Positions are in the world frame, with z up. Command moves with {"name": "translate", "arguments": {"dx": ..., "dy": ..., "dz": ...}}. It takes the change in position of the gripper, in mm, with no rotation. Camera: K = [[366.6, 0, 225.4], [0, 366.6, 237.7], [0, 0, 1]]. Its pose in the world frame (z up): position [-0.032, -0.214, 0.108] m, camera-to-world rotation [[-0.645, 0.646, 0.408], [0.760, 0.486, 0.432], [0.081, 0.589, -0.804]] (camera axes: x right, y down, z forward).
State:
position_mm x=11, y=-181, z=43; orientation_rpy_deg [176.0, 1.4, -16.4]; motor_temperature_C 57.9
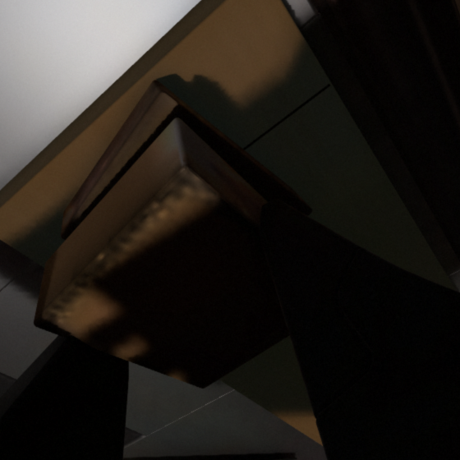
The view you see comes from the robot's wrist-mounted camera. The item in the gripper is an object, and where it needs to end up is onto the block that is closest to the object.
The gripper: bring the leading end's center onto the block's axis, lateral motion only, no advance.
{"name": "translate", "arguments": {"dx": -1, "dy": -1, "dz": 0}}
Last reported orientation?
[176.0, 1.4, -16.4]
